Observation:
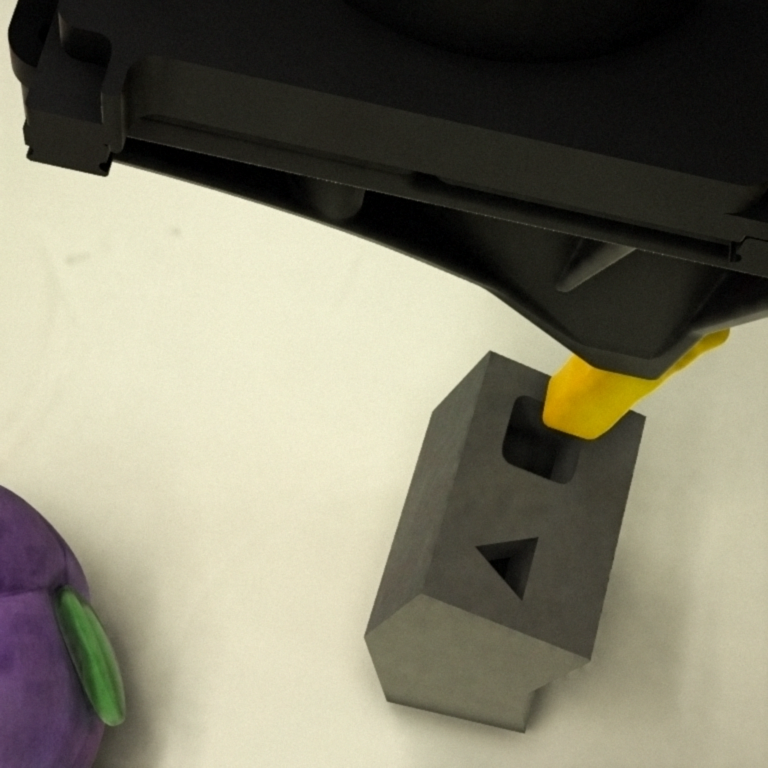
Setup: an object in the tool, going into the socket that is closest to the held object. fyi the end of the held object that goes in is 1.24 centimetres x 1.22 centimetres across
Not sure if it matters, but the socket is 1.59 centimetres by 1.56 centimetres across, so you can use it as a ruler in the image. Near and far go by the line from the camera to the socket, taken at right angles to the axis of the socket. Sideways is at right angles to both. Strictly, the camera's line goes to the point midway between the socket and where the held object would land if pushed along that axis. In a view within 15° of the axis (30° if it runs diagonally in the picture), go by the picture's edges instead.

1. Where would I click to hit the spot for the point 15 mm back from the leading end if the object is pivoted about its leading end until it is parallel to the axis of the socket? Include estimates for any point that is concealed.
x=600, y=382

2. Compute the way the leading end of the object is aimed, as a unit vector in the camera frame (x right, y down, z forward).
[-0.32, 0.37, 0.87]

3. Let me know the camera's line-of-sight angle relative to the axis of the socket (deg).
31°

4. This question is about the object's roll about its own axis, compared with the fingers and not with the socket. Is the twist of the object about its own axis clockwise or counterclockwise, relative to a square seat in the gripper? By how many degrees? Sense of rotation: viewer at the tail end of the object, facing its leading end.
clockwise, 2°

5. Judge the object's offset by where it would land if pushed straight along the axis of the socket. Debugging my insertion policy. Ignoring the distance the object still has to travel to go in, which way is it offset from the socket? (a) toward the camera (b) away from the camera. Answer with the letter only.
b

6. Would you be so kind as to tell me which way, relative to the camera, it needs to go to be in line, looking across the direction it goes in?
Toward the camera

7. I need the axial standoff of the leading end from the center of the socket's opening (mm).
7.2 mm

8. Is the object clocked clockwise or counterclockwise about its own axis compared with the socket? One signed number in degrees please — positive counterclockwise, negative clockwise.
5

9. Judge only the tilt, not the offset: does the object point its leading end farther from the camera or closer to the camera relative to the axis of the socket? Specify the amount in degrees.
closer, 1°

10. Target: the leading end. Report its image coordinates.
x=567, y=411

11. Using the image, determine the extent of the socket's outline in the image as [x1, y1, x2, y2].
[498, 390, 588, 489]

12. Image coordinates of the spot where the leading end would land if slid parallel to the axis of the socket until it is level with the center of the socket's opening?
x=552, y=424

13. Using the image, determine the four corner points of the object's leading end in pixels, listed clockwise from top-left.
x=546, y=379, x=596, y=396, x=589, y=444, x=538, y=427

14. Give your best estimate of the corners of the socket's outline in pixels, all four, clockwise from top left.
x=517, y=390, x=588, y=420, x=571, y=489, x=498, y=459

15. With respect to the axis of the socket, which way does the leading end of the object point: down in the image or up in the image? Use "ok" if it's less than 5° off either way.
ok

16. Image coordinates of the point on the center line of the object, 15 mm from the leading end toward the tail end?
x=602, y=383

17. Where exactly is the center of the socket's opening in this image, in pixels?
x=543, y=439
